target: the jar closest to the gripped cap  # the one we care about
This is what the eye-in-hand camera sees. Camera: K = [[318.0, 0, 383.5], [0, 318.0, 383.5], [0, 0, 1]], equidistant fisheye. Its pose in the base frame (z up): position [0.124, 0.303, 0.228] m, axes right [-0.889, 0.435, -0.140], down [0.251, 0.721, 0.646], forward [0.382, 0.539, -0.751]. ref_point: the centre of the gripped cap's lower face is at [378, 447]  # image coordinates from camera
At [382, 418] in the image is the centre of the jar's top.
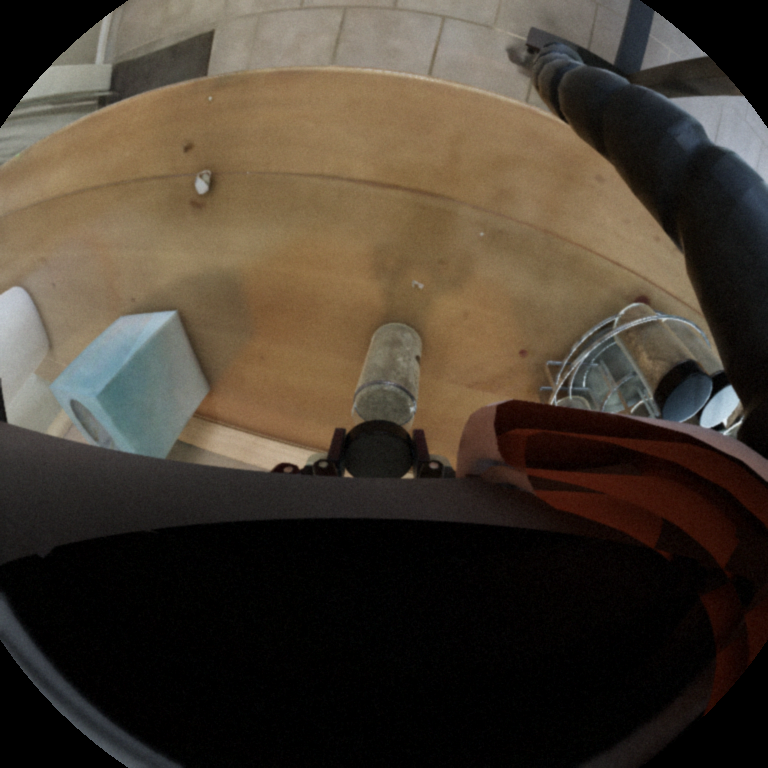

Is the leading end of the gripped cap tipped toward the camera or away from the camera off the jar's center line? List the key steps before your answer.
If it were straight, the gripped cap would be seen about 53° from end-on
It's seen about 41° from end-on
Its rear end leans 53 - 41 = 12° toward the camera, so its leading end points away from the camera
Final answer: Away
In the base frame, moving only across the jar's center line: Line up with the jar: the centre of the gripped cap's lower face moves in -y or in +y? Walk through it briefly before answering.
Move right ≈ -1.1 mm, along [-0.83, 0.56, 0.00]
Move away from the camera ≈ -12.8 mm, along [0.56, 0.83, 0.00]
y: -1.1 × 0.56 + -12.8 × 0.83 = -11.2 mm
Final answer: -y
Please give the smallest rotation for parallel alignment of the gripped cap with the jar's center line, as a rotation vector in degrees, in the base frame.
[-6, 13, 0]
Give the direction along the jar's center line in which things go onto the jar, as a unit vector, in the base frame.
[0.00, 0.00, -1.00]
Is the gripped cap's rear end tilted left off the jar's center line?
No
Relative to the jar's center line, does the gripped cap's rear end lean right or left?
Right
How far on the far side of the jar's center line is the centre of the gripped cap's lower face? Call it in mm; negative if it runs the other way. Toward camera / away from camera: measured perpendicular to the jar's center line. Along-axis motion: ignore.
12.8
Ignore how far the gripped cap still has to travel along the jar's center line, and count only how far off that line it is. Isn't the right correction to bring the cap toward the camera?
Yes
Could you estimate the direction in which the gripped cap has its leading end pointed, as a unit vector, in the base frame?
[0.23, 0.11, -0.97]
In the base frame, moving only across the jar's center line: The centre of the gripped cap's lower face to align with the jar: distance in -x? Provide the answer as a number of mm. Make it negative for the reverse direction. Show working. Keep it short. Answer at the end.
Move right ≈ -1.1 mm, along [-0.83, 0.56, 0.00]
Move away from the camera ≈ -12.8 mm, along [0.56, 0.83, 0.00]
x: -1.1 × -0.83 + -12.8 × 0.56 = -6.3 mm
Final answer: 6.3
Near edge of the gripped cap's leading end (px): [382, 419]
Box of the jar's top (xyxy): [351, 395, 413, 438]
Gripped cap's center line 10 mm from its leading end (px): [378, 457]
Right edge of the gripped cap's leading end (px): [411, 450]
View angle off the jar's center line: 47°
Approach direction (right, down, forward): [0.14, -0.65, 0.75]
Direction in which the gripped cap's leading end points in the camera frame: [-0.02, -0.49, 0.87]
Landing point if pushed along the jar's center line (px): [381, 431]
